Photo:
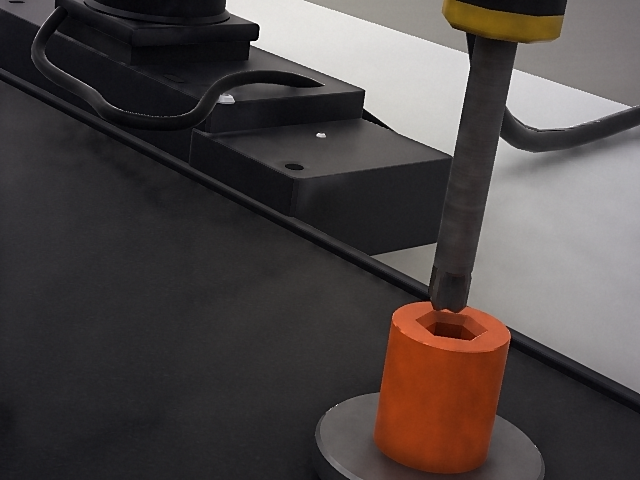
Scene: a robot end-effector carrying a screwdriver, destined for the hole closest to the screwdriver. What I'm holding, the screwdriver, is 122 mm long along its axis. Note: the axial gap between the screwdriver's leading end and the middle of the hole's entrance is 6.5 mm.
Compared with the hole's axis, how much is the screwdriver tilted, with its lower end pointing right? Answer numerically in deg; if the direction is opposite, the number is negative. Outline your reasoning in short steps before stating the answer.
Lower end at (445, 307)
50 mm back along its center line: (486, 95)
If it were straight, that would be at (482, 95)
The difference has a component of 3.6 px right
At about 4.66 px/mm, that's 3.6 / 4.66 = 0.8 mm
Its top leans asin(0.8 / 50) = 1° that way, so its lower end points left
Final answer: -1
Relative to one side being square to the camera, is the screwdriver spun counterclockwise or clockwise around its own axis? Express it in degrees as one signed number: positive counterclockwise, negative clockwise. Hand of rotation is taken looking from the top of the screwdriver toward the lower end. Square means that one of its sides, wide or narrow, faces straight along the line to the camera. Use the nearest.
11
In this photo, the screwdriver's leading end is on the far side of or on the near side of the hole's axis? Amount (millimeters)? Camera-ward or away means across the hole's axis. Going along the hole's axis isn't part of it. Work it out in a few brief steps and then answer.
Lower end at (445, 307), hole at (451, 325)
Gap along the axis ≈ 6.5 mm
Pushed straight in, it lands at (440, 333)
Its miss has a component of 10.1 px to the near side
Scale that way ≈ 1.68 px/mm
Offset = 10.1 / 1.68 = 6.0 mm
Final answer: near side, 6.0 mm
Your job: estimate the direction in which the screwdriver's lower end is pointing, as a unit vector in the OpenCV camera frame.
[-0.15, 0.93, 0.33]
